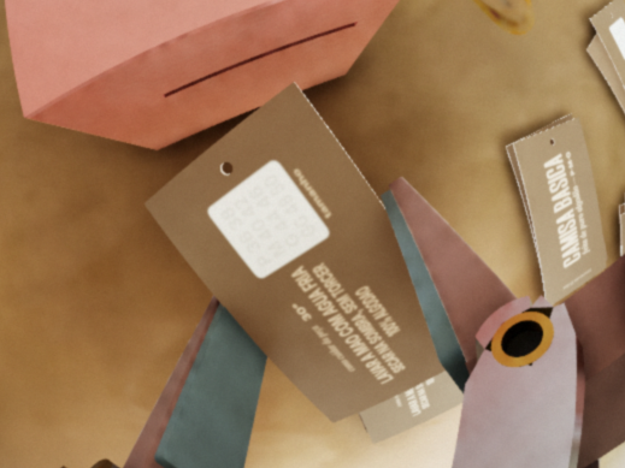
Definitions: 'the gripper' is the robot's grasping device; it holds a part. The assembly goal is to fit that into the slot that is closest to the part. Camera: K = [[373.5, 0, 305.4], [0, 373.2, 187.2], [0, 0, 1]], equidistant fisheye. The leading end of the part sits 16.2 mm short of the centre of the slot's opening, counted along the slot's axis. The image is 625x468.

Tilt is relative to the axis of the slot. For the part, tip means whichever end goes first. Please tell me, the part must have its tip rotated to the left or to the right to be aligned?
To the right.
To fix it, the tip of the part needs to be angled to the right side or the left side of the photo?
It needs to be angled to the right side.
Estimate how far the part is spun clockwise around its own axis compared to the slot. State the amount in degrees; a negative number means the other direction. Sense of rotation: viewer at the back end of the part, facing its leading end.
-16
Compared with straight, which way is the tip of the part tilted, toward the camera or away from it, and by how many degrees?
Toward the camera, 2°
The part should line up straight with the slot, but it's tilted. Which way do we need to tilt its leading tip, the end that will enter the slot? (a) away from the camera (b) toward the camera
a
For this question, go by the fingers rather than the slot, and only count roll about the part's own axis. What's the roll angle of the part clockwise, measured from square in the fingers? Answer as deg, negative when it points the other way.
+1
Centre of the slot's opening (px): (261, 56)
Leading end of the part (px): (211, 146)
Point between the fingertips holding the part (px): (322, 265)
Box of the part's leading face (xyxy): [143, 81, 294, 203]
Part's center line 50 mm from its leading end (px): (332, 305)
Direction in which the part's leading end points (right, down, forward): [-0.59, -0.80, -0.10]
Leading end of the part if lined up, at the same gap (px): (285, 115)
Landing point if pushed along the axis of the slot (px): (188, 86)
